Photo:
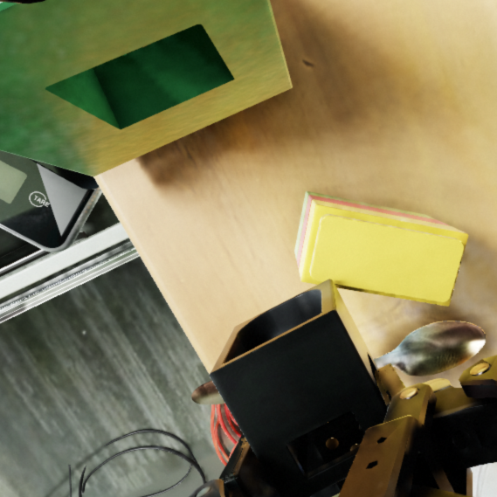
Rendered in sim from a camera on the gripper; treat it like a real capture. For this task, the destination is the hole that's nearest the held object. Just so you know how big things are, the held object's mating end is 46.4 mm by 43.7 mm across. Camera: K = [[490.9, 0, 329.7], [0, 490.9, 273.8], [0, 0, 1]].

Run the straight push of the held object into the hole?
Not yet. Swing the held object's rear end 5° to the left and 8° nearer to the camera, pivoting on its leading end. Move the held object 5 mm to the left and 13 mm nearer to the camera. Then slide it straight in.
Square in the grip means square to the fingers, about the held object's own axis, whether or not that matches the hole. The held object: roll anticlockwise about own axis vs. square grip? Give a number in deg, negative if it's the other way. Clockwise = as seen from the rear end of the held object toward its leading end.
+2
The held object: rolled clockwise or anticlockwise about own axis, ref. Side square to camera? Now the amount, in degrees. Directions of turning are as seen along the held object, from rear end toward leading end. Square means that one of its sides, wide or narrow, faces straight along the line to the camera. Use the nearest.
12° anticlockwise
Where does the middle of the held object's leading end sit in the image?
(276, 320)
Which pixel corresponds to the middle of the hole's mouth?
(153, 83)
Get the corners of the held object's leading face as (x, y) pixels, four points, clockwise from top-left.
(232, 327), (331, 277), (335, 311), (207, 374)
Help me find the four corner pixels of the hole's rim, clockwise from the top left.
(43, 88), (198, 18), (234, 79), (121, 130)
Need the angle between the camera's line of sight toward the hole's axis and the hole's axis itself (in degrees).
67
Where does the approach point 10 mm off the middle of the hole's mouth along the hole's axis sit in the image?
(167, 113)
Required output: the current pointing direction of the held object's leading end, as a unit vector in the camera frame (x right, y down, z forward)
[-0.45, -0.87, -0.20]
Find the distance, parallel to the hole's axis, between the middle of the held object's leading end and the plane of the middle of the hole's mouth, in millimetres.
84 mm
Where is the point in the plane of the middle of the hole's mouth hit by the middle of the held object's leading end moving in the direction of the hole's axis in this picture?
(176, 93)
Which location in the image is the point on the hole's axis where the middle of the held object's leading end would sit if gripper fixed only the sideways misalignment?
(263, 330)
